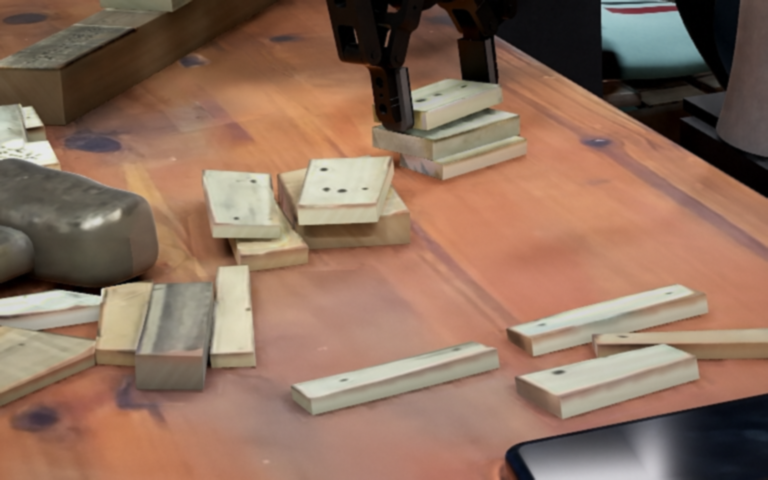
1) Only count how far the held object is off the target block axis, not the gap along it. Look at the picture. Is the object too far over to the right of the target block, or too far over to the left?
left
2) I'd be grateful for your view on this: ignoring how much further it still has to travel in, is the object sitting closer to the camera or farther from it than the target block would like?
farther
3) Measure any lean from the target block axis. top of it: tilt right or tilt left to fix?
right
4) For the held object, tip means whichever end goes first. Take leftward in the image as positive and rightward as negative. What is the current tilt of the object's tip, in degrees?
-4°
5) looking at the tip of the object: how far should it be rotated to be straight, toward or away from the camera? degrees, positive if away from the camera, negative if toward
+2°
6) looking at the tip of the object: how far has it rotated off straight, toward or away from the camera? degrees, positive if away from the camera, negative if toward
-2°
